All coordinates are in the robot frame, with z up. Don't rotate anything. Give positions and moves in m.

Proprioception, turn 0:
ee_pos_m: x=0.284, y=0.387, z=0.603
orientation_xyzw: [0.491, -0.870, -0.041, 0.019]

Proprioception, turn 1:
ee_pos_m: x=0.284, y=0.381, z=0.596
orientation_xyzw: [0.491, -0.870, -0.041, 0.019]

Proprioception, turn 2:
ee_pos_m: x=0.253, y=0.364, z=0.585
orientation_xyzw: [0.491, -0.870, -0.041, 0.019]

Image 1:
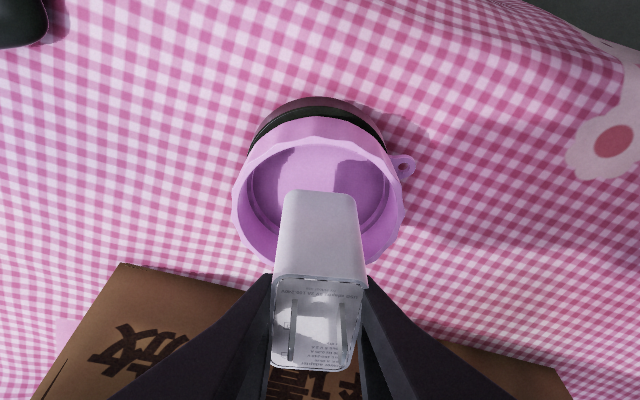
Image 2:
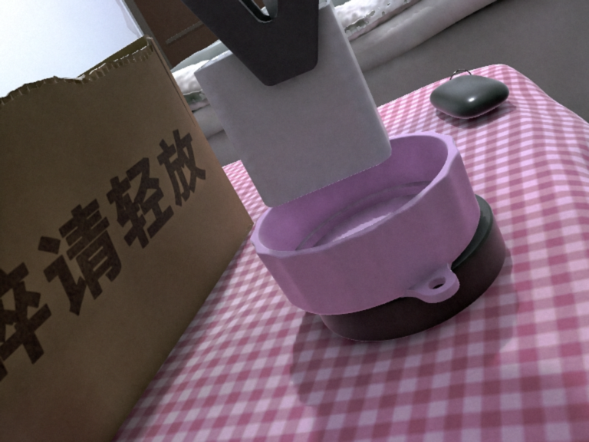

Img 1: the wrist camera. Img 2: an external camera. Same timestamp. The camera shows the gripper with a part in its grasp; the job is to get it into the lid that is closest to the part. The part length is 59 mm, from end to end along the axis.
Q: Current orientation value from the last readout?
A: [0.491, -0.870, -0.041, 0.019]
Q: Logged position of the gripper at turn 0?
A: x=0.284, y=0.387, z=0.603
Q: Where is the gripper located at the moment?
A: x=0.253, y=0.364, z=0.585
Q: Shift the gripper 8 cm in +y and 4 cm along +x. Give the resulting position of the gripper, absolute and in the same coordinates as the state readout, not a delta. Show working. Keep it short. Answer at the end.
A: Now at x=0.253, y=0.364, z=0.585
Move by x=0.040, y=0.080, z=0.000
x: 0.253 + 0.040 = 0.293
y: 0.364 + 0.080 = 0.444
z: 0.585 + 0.000 = 0.585
Final answer: x=0.293, y=0.444, z=0.585
